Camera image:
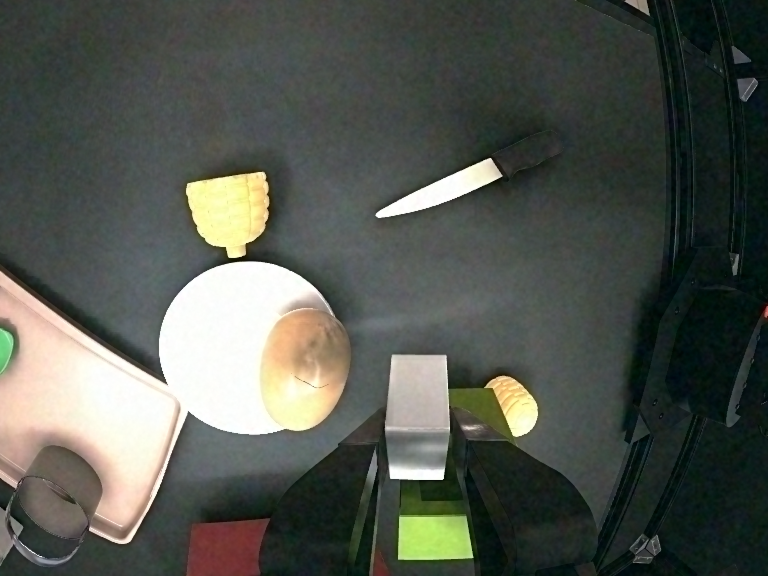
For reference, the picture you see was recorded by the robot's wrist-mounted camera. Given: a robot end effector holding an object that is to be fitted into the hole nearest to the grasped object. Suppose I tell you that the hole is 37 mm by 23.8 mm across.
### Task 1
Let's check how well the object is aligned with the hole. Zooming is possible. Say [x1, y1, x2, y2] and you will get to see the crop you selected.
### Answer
[290, 260, 540, 510]
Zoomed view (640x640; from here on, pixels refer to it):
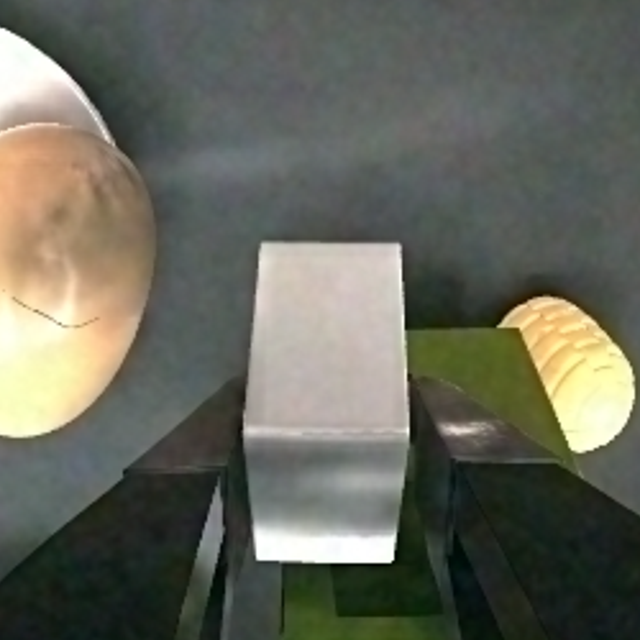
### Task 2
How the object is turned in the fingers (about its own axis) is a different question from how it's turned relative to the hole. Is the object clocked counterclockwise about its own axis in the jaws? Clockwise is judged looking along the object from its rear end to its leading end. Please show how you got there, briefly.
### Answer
Across its leading end, its midline runs from (263, 468) to (391, 470)
Square in the fingers, that would run from (263, 470) to (391, 468)
So it's rolled about 2° clockwise
Answer: no
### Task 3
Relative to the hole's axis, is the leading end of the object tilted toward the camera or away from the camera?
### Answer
away
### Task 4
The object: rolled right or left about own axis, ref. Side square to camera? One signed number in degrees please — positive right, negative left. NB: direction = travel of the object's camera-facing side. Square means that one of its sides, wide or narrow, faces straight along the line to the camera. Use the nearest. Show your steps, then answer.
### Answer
Across its leading end, its midline runs from (263, 468) to (391, 470)
Square to the camera, that would run from (263, 469) to (391, 470)
So it's rolled about 1° left
Answer: -1
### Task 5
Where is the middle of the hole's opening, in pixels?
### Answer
(399, 543)
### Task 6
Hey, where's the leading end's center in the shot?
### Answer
(327, 470)
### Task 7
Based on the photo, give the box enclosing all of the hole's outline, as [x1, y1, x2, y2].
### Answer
[328, 479, 483, 617]
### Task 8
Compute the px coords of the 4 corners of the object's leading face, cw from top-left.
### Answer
(269, 384), (389, 385), (392, 565), (255, 563)
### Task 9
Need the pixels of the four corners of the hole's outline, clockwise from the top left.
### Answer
(328, 481), (454, 479), (483, 613), (332, 617)
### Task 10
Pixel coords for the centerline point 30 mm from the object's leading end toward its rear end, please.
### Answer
(328, 359)
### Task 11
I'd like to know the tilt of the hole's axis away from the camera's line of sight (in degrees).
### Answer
50°
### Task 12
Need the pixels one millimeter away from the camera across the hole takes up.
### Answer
3.6
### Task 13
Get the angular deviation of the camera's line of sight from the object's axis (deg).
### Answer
32°
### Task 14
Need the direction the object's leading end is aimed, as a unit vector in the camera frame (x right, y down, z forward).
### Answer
[0.06, 0.82, 0.57]
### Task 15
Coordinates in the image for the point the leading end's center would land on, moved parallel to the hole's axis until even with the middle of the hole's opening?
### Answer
(323, 545)
